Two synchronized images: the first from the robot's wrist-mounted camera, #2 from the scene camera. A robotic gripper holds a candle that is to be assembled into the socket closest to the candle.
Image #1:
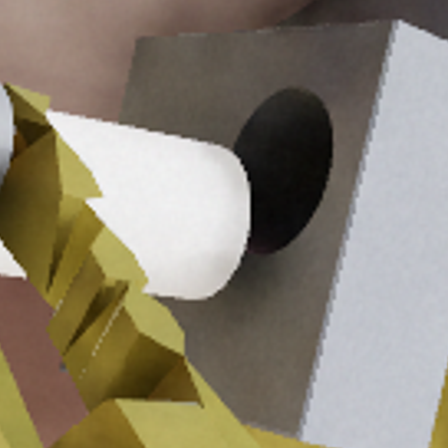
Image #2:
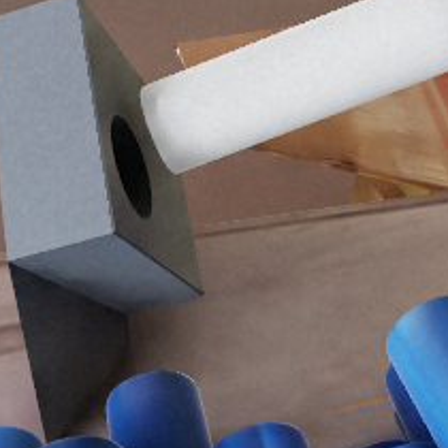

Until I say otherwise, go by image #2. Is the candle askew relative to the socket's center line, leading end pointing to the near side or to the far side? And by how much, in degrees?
3° to the near side
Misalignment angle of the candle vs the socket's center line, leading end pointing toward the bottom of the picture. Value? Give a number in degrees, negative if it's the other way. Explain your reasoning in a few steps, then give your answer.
Leading end at (157, 131)
50 mm back along its center line: (344, 60)
If it were straight, that would be at (350, 76)
The difference has a component of 17.8 px toward the top of the picture
At about 4.14 px/mm, that's 17.8 / 4.14 = 4.3 mm
Its tail end leans asin(4.3 / 50) = 5° that way, so its leading end points toward the bottom of the picture
=> 5
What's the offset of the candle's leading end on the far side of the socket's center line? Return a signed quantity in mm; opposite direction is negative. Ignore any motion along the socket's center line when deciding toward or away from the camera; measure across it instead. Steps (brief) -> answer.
Image #2: leading end at (157, 131), socket at (132, 167)
Image #1: leading end at (208, 223), socket at (276, 171)
Let g be the gap along the axis, d the offset away from image #2's camera, and s the offset downward in image #2
s ≈ -6.7 mm
In image #2 it looks 8.6 mm out along the axis: 0.96 g + 0.27 d + 0.01 s = 8.6
In image #1 it looks 10.6 mm across the axis (down is positive): 0.58 d - 0.82 s = 10.6
Solving: g = 6.6 mm, d = 8.8 mm
=> 8.8
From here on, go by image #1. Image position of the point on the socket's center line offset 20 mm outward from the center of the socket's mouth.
(168, 135)
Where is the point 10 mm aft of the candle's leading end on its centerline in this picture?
(152, 213)
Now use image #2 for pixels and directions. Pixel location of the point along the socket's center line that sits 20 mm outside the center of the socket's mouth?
(210, 145)
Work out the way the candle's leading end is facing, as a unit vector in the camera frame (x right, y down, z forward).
[-0.94, 0.34, 0.10]
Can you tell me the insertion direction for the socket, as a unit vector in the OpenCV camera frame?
[-0.96, 0.25, 0.13]
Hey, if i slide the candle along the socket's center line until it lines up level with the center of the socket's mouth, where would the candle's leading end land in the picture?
(133, 138)
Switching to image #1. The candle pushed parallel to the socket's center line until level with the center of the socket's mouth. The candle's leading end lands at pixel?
(242, 233)
